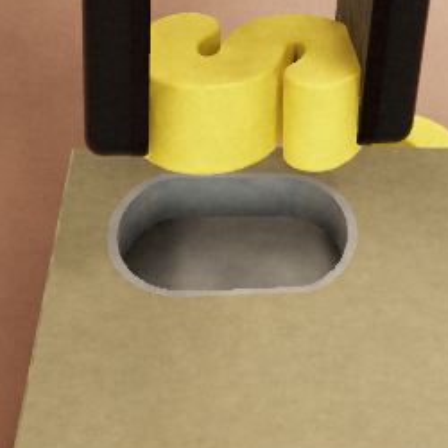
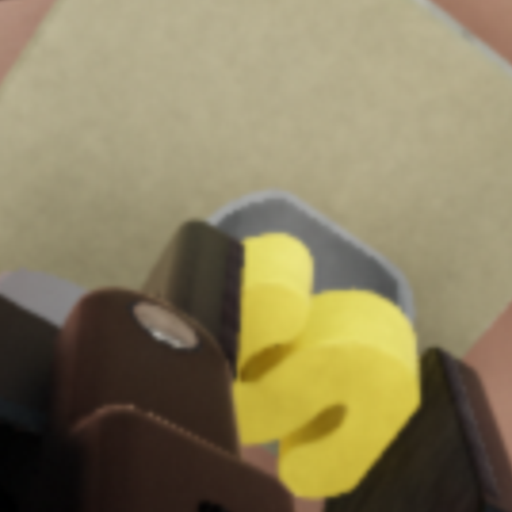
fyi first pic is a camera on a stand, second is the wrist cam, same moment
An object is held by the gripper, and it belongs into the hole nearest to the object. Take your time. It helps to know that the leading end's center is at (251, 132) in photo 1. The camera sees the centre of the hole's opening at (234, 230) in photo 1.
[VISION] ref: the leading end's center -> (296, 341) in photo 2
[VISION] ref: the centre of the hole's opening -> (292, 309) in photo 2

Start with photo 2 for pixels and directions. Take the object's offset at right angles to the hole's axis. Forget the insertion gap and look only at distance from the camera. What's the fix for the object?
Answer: Move it away from the camera.
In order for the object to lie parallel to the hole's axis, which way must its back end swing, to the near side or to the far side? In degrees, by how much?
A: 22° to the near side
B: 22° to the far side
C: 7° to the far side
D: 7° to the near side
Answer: D
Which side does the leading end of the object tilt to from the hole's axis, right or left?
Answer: right
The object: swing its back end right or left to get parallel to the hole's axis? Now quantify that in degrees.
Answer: 5° right
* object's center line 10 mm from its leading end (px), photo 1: (251, 53)
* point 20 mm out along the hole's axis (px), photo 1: (236, 95)
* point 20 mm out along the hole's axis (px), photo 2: (300, 379)
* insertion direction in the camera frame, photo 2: [-0.04, -0.41, 0.91]
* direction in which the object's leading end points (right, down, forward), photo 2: [0.04, -0.52, 0.85]
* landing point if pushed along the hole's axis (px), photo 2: (290, 287)
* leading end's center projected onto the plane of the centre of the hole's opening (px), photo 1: (249, 240)
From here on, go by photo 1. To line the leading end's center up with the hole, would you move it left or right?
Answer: left
